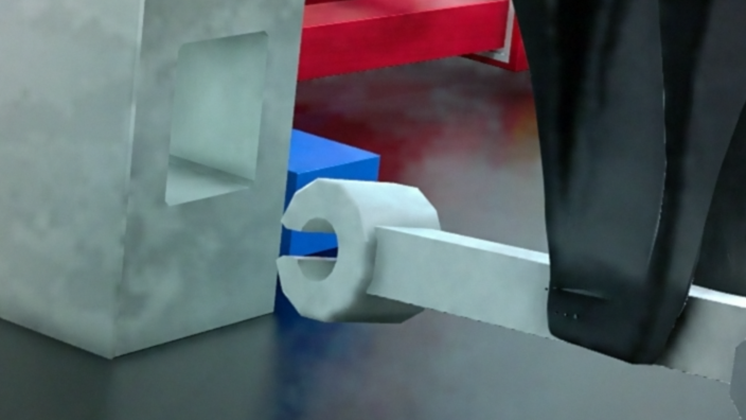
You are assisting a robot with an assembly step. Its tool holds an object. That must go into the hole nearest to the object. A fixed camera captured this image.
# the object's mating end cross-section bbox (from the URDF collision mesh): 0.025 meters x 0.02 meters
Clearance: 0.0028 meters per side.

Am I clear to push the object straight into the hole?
No. Swing the object's rear end 3.5 deg down in the image and 14.3 deg farther from the camera, pivoting on its leading end. Roll it 9.0 deg counterclockwise, as seen from its rear end. Move the object 16.4 mm up in the image and 10.8 mm closer to the camera. Then push it straight in.

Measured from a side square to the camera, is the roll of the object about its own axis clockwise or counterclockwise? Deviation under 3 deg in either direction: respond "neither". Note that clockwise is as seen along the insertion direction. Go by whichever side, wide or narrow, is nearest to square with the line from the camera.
Counterclockwise

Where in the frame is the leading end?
[317, 241]

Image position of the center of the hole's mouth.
[217, 117]

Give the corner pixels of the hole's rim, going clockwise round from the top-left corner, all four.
[178, 44], [269, 29], [254, 186], [164, 207]

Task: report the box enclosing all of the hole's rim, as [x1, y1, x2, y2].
[164, 29, 269, 207]

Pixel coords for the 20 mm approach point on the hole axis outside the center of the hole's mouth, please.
[300, 142]

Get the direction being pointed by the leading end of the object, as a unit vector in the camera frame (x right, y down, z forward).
[-0.63, -0.15, 0.76]

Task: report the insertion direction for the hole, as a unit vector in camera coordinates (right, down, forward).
[-0.78, -0.25, 0.58]

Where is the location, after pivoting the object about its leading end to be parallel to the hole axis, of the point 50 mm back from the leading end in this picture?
[540, 314]

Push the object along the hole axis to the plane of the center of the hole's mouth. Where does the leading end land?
[225, 211]
